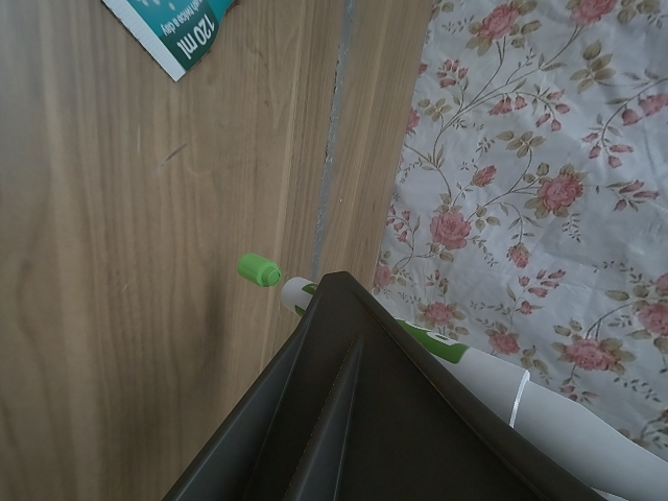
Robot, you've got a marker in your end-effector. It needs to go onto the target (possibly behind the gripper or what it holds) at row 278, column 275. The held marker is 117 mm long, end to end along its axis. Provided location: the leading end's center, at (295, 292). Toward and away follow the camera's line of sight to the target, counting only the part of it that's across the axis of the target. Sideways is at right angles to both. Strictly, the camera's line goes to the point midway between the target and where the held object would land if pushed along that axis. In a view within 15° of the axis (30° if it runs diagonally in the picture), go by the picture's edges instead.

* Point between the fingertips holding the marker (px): (346, 285)
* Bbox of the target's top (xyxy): [268, 269, 282, 286]
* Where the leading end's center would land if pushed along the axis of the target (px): (267, 279)
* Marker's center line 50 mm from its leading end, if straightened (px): (382, 336)

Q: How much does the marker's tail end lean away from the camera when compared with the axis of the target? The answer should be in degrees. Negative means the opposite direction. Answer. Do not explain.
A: -15

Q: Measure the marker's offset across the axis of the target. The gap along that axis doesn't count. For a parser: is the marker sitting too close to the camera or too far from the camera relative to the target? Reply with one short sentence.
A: It is too close to the camera.

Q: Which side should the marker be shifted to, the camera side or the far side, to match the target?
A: The far side, 5.2 mm.
